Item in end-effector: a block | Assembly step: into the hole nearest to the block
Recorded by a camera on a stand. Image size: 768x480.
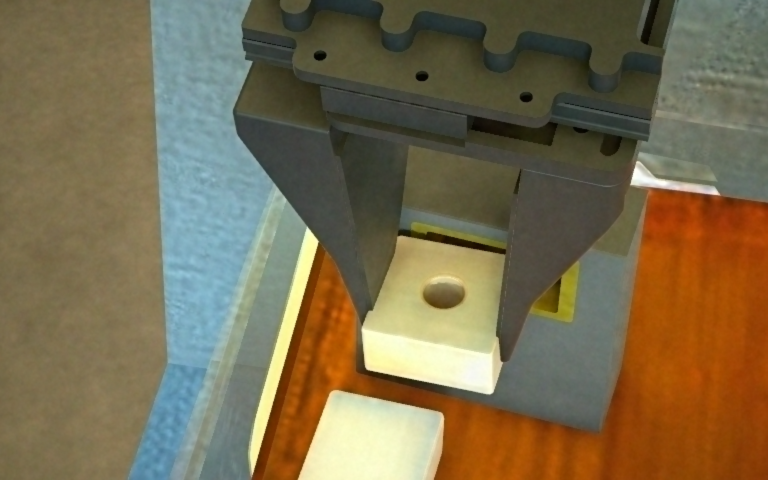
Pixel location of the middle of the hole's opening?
(492, 272)

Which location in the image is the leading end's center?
(460, 265)

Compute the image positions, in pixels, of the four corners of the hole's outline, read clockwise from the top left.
(426, 230), (563, 262), (557, 313), (424, 281)

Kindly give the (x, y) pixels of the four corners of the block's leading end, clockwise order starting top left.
(397, 233), (524, 256), (524, 298), (400, 274)

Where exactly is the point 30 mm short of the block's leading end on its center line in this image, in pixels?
(426, 363)

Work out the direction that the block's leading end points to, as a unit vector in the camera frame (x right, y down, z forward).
[0.28, -0.73, 0.63]

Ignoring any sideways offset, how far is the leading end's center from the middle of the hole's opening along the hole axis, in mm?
1.5 mm

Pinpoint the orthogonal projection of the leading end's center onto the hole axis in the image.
(490, 276)

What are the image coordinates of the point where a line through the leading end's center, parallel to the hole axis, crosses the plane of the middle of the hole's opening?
(462, 261)

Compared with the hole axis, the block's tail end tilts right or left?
Right

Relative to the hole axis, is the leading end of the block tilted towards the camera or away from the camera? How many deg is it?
Towards, 4°

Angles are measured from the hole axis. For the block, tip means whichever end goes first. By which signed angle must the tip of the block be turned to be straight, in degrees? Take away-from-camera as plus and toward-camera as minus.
+4°

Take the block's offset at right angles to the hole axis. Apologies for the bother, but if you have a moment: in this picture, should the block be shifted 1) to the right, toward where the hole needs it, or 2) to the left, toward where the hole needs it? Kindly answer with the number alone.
1

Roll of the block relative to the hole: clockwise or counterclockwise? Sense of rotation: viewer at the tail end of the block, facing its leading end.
Counterclockwise

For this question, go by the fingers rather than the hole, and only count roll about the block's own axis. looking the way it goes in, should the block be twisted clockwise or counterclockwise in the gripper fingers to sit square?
clockwise
